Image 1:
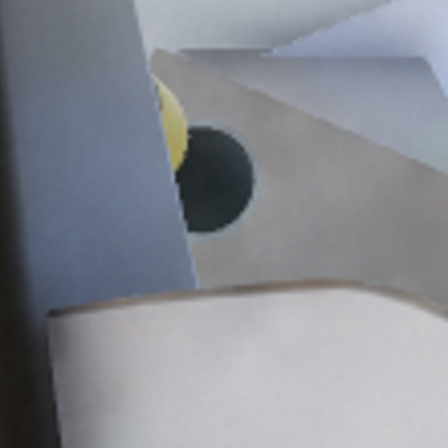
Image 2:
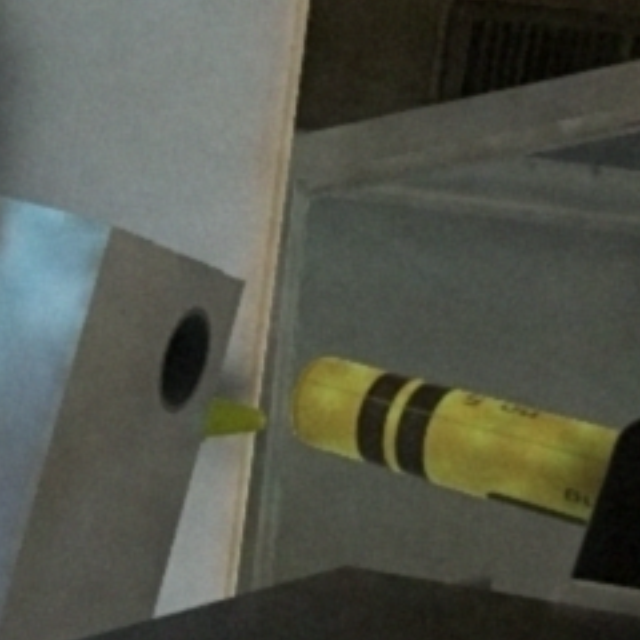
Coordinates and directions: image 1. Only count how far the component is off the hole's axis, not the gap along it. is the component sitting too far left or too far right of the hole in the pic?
too far left
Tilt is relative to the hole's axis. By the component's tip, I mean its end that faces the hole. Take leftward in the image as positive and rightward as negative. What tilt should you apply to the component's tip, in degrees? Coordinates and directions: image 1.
10°
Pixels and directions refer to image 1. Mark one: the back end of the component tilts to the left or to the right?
left
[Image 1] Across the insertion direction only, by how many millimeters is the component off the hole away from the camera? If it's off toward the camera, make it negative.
-3.0 mm
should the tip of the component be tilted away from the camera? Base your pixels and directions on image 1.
no
